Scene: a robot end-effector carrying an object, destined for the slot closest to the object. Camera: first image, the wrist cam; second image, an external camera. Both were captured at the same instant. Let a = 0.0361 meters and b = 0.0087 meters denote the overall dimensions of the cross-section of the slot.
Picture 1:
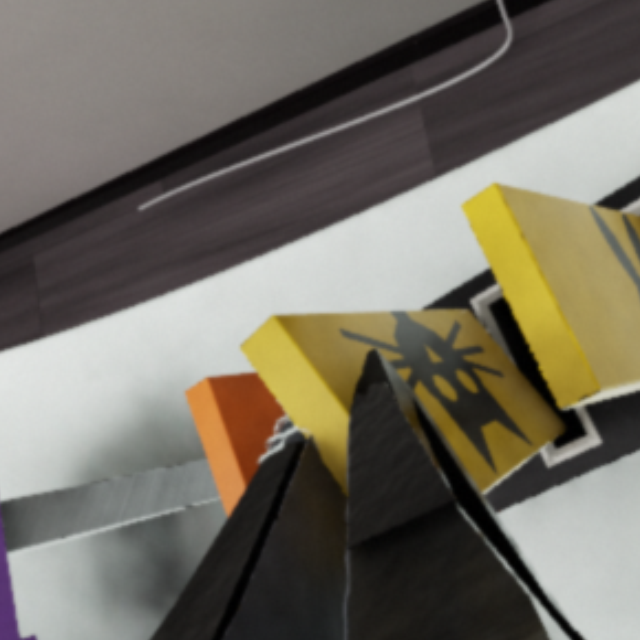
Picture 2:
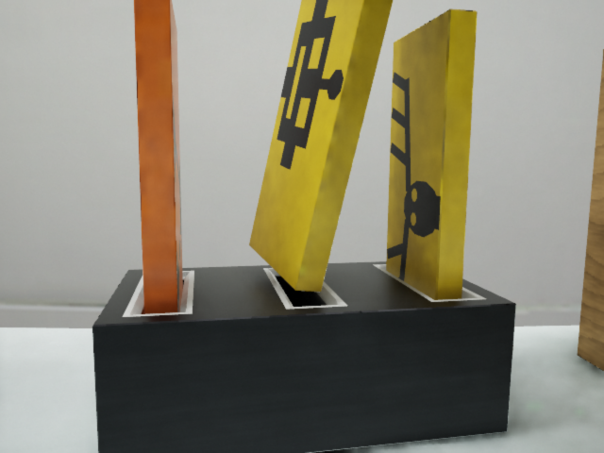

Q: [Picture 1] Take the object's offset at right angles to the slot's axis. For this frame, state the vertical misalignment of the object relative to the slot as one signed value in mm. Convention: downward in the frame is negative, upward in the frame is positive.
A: -0.9 mm

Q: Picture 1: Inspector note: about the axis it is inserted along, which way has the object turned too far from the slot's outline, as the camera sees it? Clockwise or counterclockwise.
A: counterclockwise

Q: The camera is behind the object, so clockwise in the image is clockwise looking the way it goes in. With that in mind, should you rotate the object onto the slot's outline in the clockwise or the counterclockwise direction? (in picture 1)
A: Rotate it in the clockwise direction.

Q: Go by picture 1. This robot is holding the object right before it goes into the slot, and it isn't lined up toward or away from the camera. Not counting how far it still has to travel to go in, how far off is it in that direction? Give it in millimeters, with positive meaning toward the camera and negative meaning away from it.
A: -4.7 mm

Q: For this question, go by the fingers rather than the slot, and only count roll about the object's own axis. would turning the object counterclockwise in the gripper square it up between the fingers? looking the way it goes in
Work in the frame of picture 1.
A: no

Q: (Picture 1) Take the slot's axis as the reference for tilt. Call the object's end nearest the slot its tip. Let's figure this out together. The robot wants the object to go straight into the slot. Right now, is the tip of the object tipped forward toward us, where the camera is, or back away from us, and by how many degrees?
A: Back away from us, 13 degrees.

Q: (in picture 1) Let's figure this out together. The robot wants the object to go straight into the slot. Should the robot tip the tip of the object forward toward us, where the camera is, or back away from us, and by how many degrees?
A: Forward toward us, 13 degrees.

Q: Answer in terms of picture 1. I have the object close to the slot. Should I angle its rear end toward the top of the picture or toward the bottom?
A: Top

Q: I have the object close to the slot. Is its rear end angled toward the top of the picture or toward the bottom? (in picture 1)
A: Bottom
